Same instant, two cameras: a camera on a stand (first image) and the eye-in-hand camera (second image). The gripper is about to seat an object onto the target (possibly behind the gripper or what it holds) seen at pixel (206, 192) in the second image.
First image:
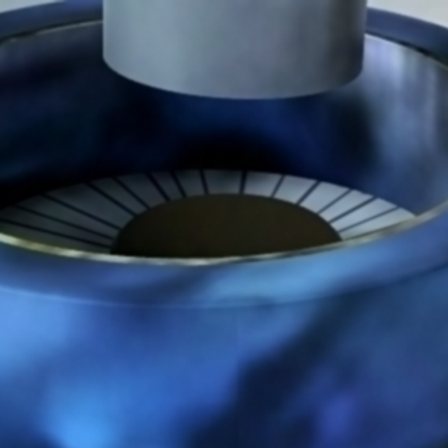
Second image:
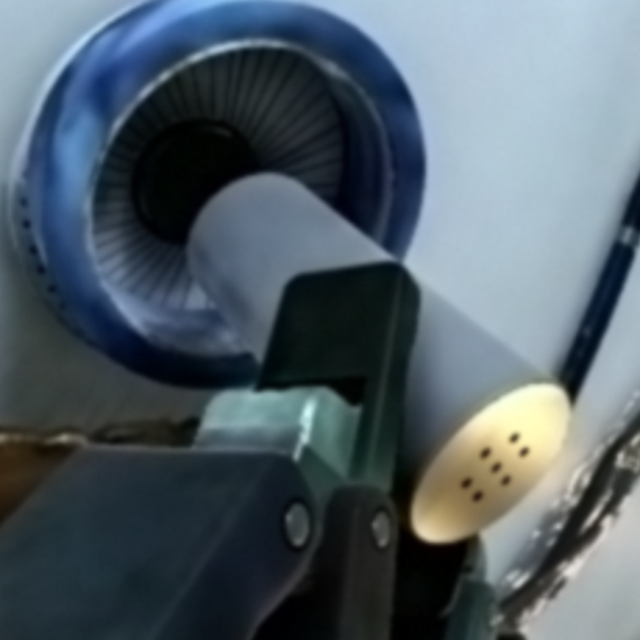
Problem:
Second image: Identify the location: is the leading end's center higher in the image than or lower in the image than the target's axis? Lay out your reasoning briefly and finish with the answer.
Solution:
Leading end at (255, 240), target at (206, 192)
Gap along the axis ≈ 22.7 mm
Pushed straight on, it lands at (216, 204)
Its miss has a component of 13.1 px toward the bottom of the picture
Scale that way ≈ 3.88 px/mm
Offset = 13.1 / 3.88 = 3.4 mm
Answer: lower

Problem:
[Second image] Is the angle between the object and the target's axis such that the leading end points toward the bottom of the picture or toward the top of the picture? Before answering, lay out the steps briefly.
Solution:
Leading end at (255, 240)
50 mm back along its center line: (387, 369)
If it were straight, that would be at (380, 351)
The difference has a component of 21.3 px toward the bottom of the picture
At about 4.85 px/mm, that's 21.3 / 4.85 = 4.4 mm
Its back end leans asin(4.4 / 50) = 5° that way, so its leading end points toward the top of the picture
Answer: up

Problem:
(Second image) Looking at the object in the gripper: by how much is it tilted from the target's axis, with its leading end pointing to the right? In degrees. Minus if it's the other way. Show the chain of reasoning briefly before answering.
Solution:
Leading end at (255, 240)
50 mm back along its center line: (387, 369)
If it were straight, that would be at (380, 351)
The difference has a component of 8.7 px to the right
At about 5.36 px/mm, that's 8.7 / 5.36 = 1.6 mm
Its back end leans asin(1.6 / 50) = 2° that way, so its leading end points to the left
Answer: -2

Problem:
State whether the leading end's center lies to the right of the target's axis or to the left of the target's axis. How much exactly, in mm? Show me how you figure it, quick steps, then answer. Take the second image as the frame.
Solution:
Leading end at (255, 240), target at (206, 192)
Gap along the axis ≈ 22.7 mm
Pushed straight on, it lands at (216, 204)
Its miss has a component of 9.9 px to the right
Scale that way ≈ 3.98 px/mm
Offset = 9.9 / 3.98 = 2.5 mm
Answer: right, 2.5 mm
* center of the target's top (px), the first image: (227, 241)
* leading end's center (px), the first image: (233, 58)
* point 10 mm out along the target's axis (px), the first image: (226, 168)
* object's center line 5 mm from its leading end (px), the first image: (235, 17)
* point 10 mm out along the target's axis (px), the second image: (221, 207)
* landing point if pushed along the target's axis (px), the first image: (235, 226)

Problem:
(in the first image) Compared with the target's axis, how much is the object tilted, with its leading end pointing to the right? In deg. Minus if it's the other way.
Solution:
-3

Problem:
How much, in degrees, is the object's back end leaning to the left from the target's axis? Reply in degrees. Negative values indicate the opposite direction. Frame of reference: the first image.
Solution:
-3
